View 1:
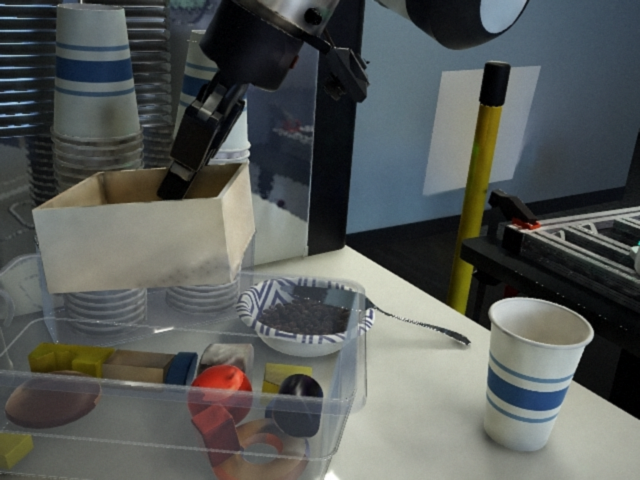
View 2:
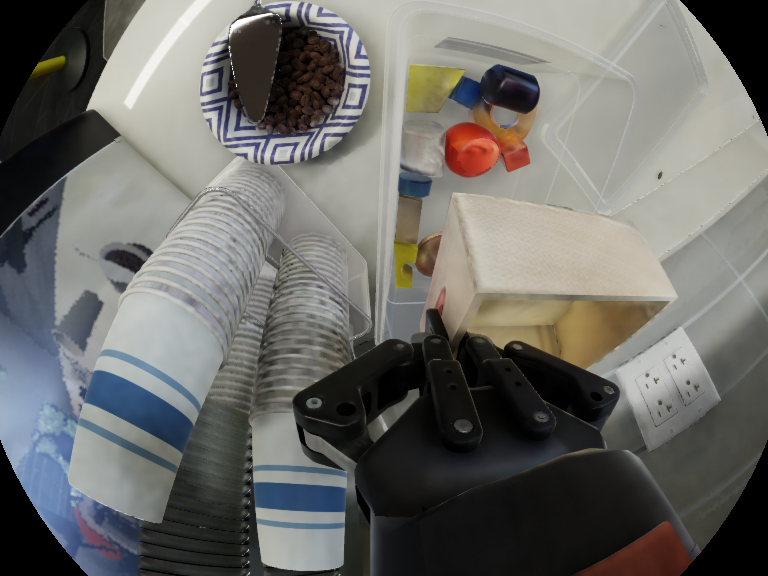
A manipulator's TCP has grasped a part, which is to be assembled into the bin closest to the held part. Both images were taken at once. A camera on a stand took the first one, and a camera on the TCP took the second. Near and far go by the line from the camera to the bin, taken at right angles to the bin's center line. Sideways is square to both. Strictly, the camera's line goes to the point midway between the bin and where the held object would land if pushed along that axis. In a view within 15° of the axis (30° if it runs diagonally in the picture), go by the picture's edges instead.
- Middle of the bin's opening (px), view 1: (163, 315)
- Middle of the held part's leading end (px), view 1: (163, 258)
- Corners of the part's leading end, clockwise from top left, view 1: (47, 293), (109, 238), (255, 229), (232, 282)
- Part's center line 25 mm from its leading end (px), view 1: (158, 228)
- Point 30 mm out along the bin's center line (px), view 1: (162, 282)
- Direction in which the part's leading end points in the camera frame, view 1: [0.07, 0.95, 0.29]
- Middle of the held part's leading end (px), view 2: (522, 278)
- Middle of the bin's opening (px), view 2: (500, 236)
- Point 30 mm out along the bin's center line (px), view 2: (514, 260)
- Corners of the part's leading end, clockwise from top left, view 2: (451, 192), (634, 221), (553, 323), (419, 324)
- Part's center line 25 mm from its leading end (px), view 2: (531, 308)
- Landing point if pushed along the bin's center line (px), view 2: (497, 236)
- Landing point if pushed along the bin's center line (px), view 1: (164, 314)
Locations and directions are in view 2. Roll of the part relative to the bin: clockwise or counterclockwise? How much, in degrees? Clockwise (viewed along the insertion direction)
1.3 degrees counterclockwise
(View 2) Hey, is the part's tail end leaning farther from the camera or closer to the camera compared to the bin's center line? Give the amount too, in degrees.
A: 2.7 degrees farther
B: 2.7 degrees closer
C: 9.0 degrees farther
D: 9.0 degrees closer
A
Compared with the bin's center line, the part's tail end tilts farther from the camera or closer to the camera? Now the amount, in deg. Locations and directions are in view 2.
2.7 degrees farther
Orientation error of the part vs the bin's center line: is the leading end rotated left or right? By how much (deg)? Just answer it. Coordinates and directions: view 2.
9.2 degrees right
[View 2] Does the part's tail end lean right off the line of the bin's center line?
No
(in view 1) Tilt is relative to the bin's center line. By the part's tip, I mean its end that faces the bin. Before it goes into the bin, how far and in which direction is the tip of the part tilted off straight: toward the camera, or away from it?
7.0° toward the camera
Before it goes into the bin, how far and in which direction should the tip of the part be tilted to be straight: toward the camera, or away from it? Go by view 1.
7.0° away from the camera
